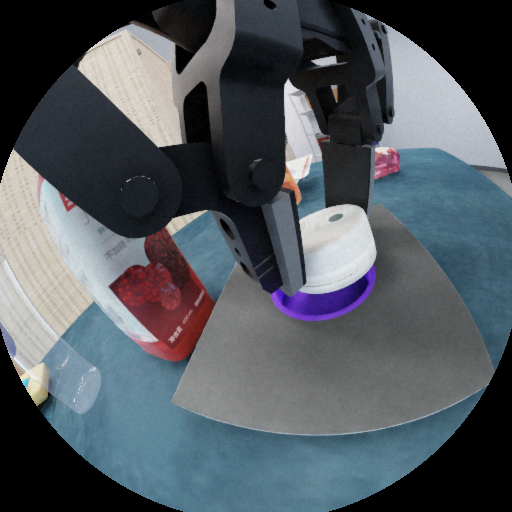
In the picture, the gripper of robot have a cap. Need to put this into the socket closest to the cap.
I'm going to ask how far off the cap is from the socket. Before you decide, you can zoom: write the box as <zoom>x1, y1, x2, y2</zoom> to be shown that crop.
<zoom>210, 160, 410, 360</zoom>
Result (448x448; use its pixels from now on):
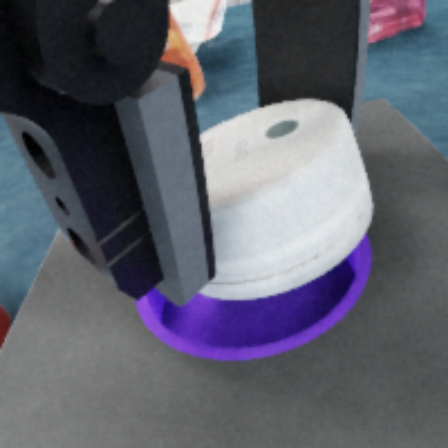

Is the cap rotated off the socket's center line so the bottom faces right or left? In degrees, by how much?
8 deg right

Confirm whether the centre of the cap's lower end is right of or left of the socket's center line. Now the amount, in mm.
5.7 mm right

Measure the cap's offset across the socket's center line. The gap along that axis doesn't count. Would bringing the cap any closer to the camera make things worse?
No

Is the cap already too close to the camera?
No

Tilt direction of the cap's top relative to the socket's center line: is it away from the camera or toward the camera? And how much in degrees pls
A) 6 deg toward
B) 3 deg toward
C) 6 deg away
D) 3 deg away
C
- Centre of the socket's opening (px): (249,258)
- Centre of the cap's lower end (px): (271,226)
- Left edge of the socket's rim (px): (146,280)
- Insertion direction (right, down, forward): [0.39, 0.80, 0.46]
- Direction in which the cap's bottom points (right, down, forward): [0.49, 0.81, 0.32]
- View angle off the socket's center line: 50 deg
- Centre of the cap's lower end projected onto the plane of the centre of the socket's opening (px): (274,241)
